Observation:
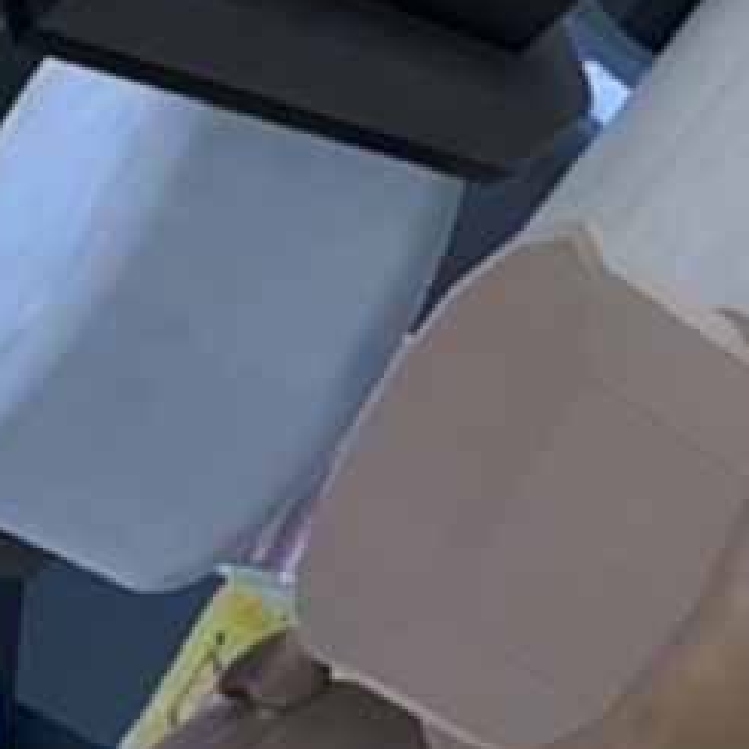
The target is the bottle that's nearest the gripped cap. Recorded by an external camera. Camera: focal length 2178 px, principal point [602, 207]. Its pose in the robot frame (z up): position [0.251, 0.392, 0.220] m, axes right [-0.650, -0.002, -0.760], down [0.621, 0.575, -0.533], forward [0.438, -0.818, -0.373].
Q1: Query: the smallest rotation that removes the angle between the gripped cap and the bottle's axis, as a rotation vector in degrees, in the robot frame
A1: [5, 0, 0]

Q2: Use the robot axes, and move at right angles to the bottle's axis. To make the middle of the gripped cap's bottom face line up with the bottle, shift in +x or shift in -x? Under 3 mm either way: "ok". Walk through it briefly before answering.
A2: Move down in the image ≈ 1.4 mm, along [0.81, 0.58, 0.00]
Move away from the camera ≈ 1.1 mm, along [0.58, -0.81, 0.00]
x: 1.4 × 0.81 + 1.1 × 0.58 = 1.8 mm
So: ok

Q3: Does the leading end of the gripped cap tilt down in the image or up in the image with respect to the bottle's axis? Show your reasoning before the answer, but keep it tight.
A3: Leading end at [284, 306]
10 mm back along its center line: [149, 231]
If it were straight, that would be at [151, 222]
The difference has a component of 8.8 px down in the image
At about 16.56 px/mm, that's 8.8 / 16.56 = 0.5 mm
Its tail end leans asin(0.5 / 10) = 3° that way, so its leading end points up in the image
So: up

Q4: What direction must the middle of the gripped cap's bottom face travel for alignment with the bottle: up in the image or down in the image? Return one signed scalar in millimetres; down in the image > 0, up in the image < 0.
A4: 1.4

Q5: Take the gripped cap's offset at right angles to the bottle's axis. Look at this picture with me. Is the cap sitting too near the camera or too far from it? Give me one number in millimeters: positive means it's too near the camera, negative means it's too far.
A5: +1.1 mm

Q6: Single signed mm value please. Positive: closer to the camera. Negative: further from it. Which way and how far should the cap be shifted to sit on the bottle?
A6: -1.1

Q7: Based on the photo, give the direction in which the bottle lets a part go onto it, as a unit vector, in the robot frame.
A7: [0.00, 0.00, -1.00]

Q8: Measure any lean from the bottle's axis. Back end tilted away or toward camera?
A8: toward

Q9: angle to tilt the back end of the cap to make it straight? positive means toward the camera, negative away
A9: -4°

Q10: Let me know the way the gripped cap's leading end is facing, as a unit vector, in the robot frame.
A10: [0.00, -0.09, -1.00]

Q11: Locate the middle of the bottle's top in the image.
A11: [440, 431]

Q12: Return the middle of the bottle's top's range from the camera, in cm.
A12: 14.4 cm

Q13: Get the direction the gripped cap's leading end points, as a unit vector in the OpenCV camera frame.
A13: [0.76, 0.48, 0.45]

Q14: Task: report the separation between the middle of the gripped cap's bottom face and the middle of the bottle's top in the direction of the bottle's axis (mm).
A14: 13.8 mm

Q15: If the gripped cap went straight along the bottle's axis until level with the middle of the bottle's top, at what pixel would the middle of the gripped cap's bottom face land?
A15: [457, 416]
